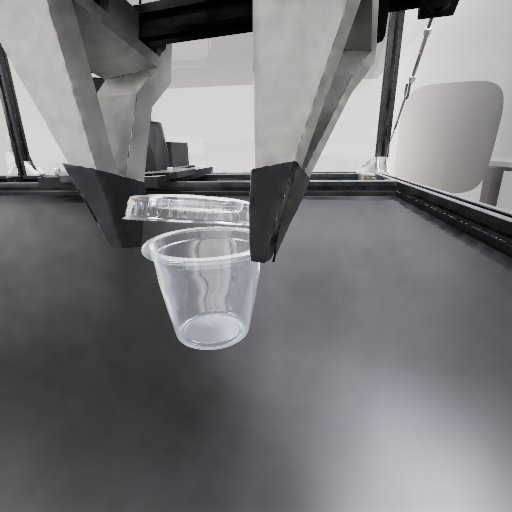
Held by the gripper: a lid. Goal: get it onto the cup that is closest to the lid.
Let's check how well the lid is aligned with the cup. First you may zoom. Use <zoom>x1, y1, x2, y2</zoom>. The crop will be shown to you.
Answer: <zoom>60, 90, 330, 360</zoom>
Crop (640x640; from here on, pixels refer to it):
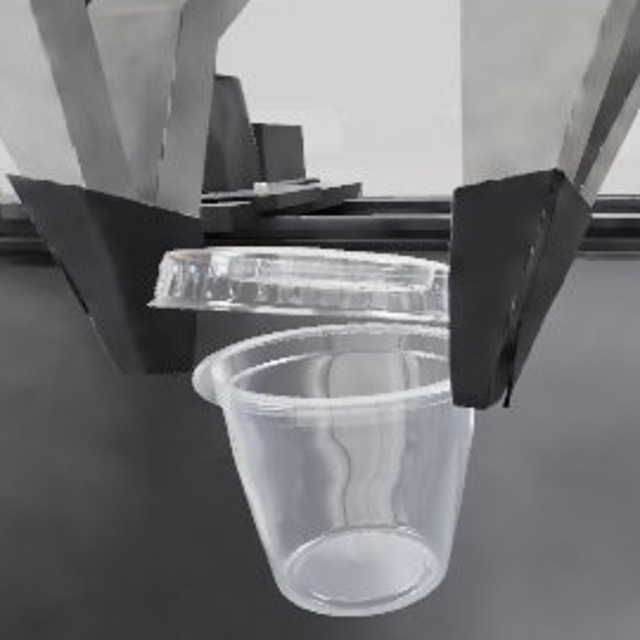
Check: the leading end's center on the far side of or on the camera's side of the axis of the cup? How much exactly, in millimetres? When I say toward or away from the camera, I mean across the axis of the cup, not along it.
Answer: far side, 1.4 mm
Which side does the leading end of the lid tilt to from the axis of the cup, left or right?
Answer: left
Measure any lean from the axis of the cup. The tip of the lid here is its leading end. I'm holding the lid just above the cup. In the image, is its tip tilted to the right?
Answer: No
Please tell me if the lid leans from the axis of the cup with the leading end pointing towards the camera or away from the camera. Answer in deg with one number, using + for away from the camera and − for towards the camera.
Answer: -11.7
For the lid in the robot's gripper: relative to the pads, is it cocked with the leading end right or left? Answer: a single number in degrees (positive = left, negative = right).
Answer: 0.0
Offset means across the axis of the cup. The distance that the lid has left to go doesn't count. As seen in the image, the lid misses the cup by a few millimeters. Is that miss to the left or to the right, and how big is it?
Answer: To the left, 3.2 mm
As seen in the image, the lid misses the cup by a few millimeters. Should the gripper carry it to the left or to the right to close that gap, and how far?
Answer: To the right, 3.2 mm
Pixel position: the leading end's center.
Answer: x=324, y=315
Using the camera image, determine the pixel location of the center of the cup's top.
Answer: x=349, y=356
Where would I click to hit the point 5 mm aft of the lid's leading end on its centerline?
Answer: x=325, y=280
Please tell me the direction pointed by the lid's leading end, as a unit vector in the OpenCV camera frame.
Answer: [-0.06, 0.99, 0.10]
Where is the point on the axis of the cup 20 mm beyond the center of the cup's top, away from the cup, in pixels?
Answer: x=340, y=215
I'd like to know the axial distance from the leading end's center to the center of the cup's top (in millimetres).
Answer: 5.9 mm
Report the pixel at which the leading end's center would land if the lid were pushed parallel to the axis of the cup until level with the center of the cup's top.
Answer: x=327, y=354
